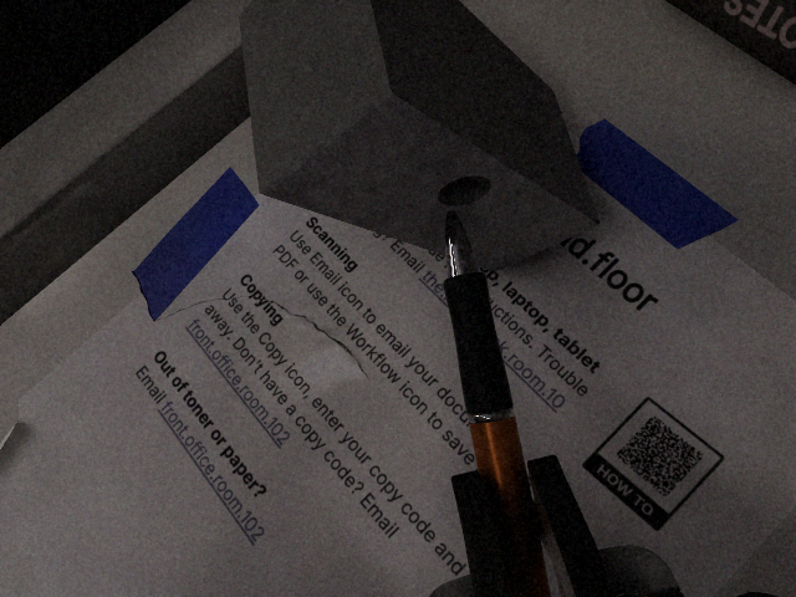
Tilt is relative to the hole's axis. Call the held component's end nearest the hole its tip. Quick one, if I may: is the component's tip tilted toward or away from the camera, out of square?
Toward
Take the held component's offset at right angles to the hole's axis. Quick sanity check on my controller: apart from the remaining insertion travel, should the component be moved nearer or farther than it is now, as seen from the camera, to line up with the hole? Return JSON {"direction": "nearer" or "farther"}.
{"direction": "nearer"}
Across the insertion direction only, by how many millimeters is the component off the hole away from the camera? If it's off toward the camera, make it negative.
+4.6 mm
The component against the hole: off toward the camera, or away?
away
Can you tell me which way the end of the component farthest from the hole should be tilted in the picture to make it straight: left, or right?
Right
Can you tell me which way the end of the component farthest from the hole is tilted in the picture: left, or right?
Left
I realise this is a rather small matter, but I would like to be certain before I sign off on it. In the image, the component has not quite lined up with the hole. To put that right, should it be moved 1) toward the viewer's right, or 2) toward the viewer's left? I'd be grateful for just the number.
1
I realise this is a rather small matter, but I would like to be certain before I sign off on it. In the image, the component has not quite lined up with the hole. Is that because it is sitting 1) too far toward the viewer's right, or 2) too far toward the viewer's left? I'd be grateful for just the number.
2
